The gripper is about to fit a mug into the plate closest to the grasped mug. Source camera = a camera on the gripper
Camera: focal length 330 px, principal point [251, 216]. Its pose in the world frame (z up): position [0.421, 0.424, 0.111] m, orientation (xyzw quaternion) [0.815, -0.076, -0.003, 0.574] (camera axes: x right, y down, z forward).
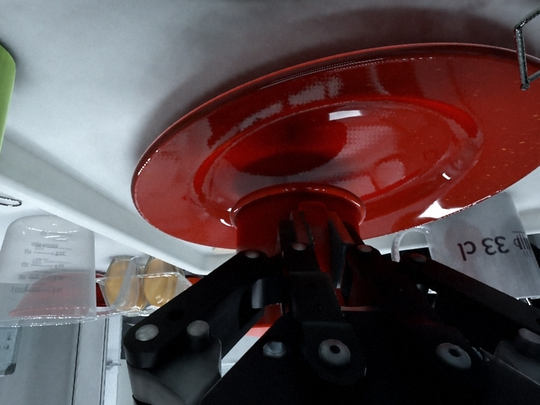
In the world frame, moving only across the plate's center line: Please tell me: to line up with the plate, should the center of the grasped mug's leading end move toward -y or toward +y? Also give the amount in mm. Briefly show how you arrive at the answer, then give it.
Move to the right ≈ 26.3 mm, along [0.99, 0.11, 0.00]
Move further from the camera ≈ 1.5 mm, along [0.11, -0.99, 0.00]
y: 26.3 × 0.11 + 1.5 × -0.99 = 1.4 mm
So: +y, 1.4 mm
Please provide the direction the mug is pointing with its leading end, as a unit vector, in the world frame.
[0.10, -0.09, -0.99]
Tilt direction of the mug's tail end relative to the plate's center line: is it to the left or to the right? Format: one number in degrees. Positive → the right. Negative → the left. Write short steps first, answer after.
Leading end at [296, 213]
10 mm back along its center line: [296, 226]
If it were straight, that would be at [297, 226]
The difference has a component of 1.3 px to the left
At about 1.47 px/mm, that's 1.3 / 1.47 = 0.9 mm
Its tail end leans asin(0.9 / 10) = 5° that way, so its leading end points to the right
So: -5
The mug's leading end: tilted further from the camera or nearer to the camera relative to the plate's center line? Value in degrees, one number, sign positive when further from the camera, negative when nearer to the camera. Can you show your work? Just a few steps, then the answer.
If it were straight, the mug would be seen about 70° from end-on
It's seen about 65° from end-on
Its tail end leans 70 - 65 = 5° nearer to the camera, so its leading end points further from the camera
So: +5
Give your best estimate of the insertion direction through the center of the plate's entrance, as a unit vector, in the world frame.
[0.00, 0.00, -1.00]
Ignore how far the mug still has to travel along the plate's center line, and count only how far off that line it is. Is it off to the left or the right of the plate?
left
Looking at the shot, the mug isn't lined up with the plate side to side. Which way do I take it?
Right
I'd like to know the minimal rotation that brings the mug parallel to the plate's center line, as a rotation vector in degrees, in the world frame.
[5, 6, 0]
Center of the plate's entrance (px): [333, 200]
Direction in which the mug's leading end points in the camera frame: [0.03, -0.91, 0.41]
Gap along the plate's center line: 5.3 mm
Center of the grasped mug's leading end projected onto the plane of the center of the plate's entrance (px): [295, 206]
